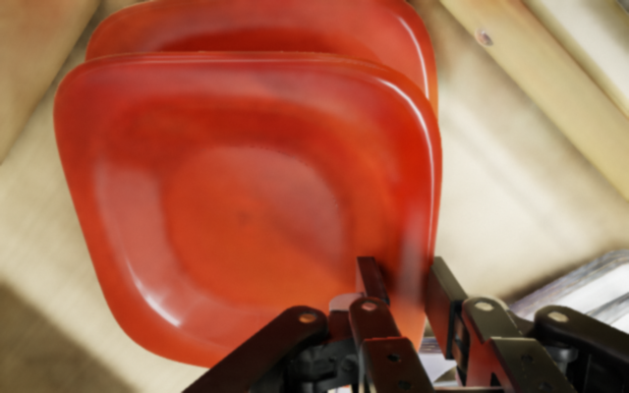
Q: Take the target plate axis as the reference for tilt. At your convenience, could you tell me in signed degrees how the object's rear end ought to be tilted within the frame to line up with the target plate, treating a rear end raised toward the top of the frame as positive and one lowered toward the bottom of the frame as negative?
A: +7.3°

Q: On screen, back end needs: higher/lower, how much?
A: Higher, 7.3°

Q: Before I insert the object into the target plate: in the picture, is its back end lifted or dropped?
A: Dropped

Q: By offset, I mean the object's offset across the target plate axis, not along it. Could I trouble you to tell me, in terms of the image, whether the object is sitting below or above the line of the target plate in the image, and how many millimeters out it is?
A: Below, 18 mm

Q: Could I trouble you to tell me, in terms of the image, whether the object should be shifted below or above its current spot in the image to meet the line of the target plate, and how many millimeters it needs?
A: Above, 18 mm

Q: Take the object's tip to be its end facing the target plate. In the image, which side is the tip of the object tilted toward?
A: Right

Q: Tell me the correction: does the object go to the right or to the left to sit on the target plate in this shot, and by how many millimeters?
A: To the left, 2 millimeters

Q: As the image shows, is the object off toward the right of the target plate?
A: Yes

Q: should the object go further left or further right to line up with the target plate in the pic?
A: further left
